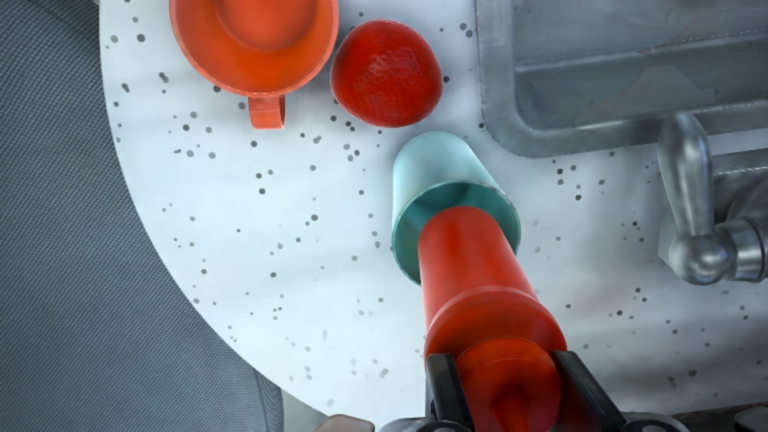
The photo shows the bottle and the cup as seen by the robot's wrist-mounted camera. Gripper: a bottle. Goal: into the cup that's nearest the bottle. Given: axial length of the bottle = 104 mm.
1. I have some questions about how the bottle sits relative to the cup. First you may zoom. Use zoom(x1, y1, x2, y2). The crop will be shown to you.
zoom(250, 72, 610, 432)
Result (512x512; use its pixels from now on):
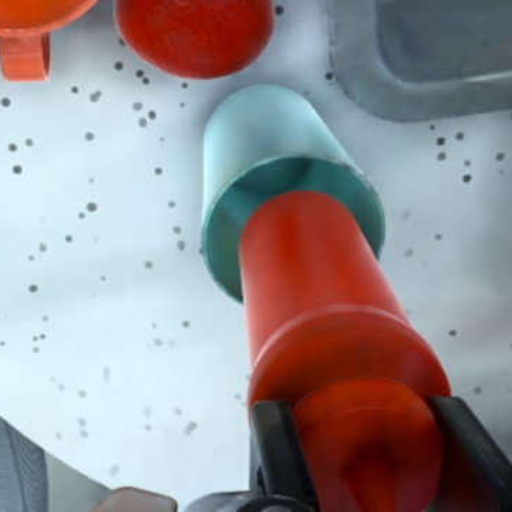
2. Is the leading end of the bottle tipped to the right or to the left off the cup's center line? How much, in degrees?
0.6 degrees right
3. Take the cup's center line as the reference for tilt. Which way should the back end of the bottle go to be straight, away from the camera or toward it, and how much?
Away from the camera, 4.1 degrees.
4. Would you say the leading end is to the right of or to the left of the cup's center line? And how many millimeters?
1 mm right
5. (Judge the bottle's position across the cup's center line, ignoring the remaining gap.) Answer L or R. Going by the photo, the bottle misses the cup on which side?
R
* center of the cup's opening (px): (293, 238)
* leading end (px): (298, 244)
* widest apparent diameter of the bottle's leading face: 122 px
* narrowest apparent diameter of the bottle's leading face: 108 px
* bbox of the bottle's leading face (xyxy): [238, 188, 359, 297]
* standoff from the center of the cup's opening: 4 mm
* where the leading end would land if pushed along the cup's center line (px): (296, 237)
